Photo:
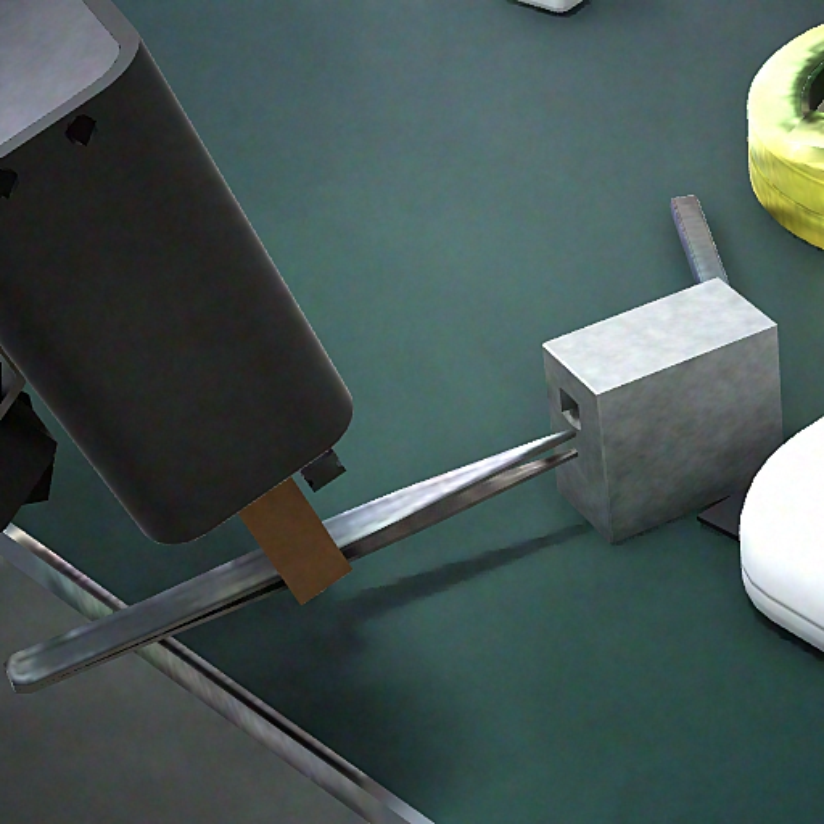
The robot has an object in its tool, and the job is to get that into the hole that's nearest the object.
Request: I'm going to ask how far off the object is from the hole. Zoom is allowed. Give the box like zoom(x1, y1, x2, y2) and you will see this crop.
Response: zoom(420, 350, 620, 550)
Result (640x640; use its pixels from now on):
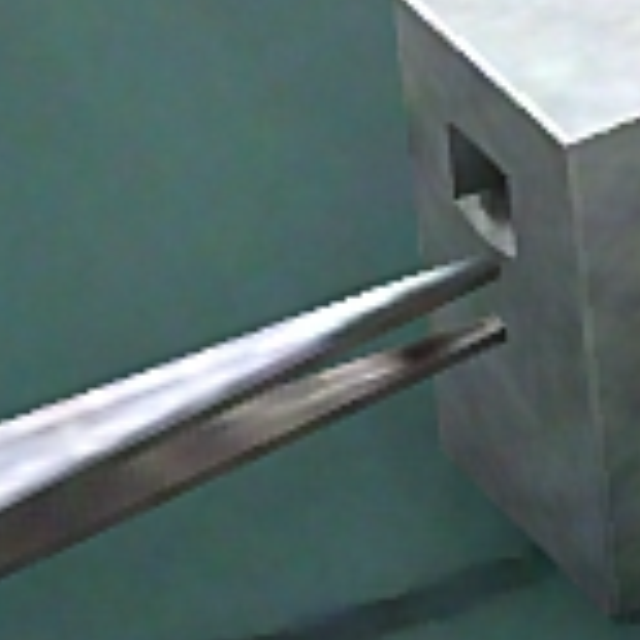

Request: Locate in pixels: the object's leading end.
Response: (498, 295)

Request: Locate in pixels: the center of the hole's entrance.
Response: (481, 192)

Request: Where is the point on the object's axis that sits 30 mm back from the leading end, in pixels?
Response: (101, 461)

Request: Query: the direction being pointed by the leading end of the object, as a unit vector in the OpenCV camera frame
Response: [0.90, -0.37, 0.22]

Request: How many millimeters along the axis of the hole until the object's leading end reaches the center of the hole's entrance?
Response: 2.4 mm

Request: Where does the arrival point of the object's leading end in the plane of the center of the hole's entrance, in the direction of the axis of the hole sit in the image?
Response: (529, 283)

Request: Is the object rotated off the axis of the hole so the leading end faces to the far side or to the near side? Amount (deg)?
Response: Near side, 5.8 degrees

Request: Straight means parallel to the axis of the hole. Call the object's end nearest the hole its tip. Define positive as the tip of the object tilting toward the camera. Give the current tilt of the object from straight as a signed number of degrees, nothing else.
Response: 5.8
